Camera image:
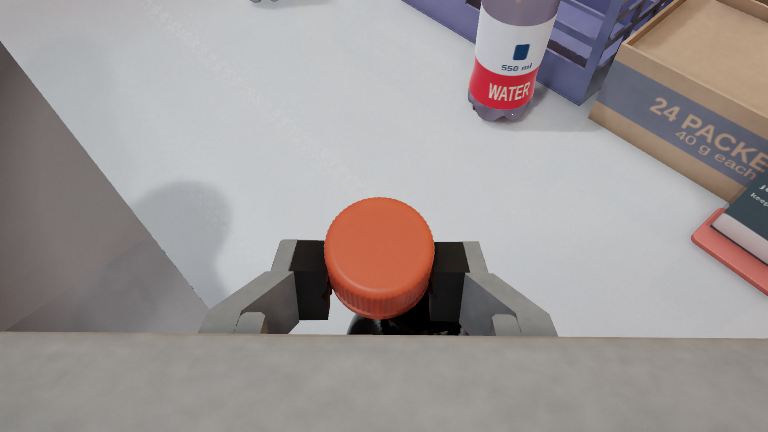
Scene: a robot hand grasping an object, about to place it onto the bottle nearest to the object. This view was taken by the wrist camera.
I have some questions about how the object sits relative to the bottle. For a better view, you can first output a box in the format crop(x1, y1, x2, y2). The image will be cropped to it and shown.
crop(280, 160, 520, 400)
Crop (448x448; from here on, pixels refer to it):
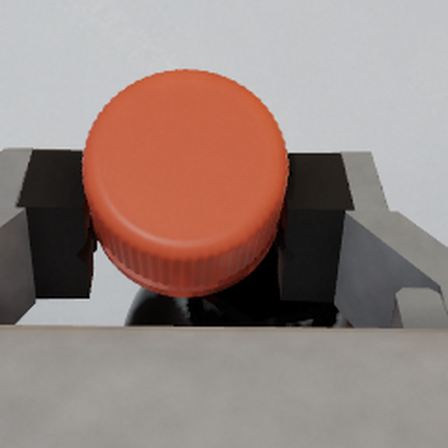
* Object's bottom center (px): (186, 203)
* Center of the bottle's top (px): (267, 257)
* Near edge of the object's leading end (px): (183, 298)
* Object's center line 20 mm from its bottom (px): (185, 160)
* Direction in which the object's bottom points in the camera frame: [0.00, 0.41, 0.91]
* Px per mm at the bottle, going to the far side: 5.6
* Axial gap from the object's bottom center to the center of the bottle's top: 7.8 mm
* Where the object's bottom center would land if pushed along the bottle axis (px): (187, 224)
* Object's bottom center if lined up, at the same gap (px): (269, 237)
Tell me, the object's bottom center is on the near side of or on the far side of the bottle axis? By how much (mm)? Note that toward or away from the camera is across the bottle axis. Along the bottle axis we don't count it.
Far side, 5.8 mm
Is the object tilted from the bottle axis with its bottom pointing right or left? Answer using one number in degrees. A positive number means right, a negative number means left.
-2
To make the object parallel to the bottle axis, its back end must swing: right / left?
Left
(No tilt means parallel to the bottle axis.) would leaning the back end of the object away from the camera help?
yes
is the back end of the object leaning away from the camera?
no
